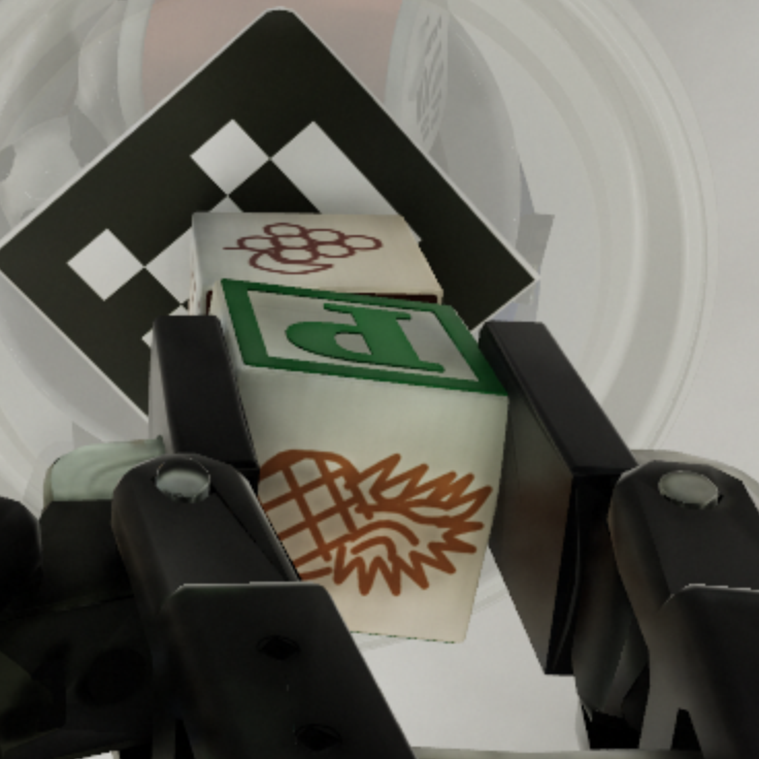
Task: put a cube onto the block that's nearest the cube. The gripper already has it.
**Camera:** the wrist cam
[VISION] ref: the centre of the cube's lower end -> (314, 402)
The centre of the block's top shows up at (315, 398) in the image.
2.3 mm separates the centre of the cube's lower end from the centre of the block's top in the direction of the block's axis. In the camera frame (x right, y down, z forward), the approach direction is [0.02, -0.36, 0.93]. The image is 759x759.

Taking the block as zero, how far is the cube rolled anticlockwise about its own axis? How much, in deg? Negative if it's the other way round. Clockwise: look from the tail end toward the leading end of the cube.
-6.7

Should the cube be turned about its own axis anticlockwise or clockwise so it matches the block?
Anticlockwise

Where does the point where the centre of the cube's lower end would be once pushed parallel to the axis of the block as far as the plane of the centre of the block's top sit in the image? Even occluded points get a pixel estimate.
(312, 394)

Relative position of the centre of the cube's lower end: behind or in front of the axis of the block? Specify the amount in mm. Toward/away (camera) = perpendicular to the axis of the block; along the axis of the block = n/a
1 mm in front

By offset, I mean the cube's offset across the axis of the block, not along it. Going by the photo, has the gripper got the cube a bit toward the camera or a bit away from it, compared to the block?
A bit toward the camera, 1 mm.

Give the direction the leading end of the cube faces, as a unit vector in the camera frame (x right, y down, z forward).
[-0.01, -0.31, 0.95]

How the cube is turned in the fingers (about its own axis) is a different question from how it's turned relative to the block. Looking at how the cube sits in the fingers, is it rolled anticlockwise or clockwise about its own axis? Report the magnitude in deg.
6.0° clockwise

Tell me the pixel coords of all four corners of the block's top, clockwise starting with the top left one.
(200, 284), (445, 289), (424, 505), (191, 500)

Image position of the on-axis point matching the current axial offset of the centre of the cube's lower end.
(317, 406)

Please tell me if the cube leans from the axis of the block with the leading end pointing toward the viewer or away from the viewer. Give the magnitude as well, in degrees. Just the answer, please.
2.4° away

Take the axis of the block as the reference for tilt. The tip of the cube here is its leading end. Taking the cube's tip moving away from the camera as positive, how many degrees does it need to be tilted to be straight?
-2.4°
